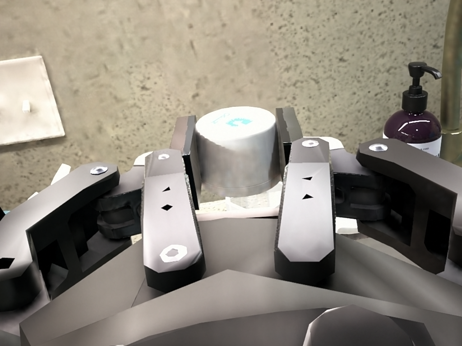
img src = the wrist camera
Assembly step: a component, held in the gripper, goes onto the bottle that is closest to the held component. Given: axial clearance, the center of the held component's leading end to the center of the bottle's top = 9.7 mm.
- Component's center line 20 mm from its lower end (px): x=235, y=128
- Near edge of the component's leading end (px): x=242, y=197
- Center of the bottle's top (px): x=257, y=193
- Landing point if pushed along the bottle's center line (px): x=242, y=197
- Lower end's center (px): x=240, y=175
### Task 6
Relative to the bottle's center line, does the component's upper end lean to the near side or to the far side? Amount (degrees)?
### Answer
Near side, 0.6°
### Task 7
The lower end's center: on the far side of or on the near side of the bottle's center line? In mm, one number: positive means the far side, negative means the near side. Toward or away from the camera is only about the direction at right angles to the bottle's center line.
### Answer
-2.0
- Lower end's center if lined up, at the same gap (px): x=255, y=172
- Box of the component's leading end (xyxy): [199, 156, 282, 198]
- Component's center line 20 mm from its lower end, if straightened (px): x=235, y=128
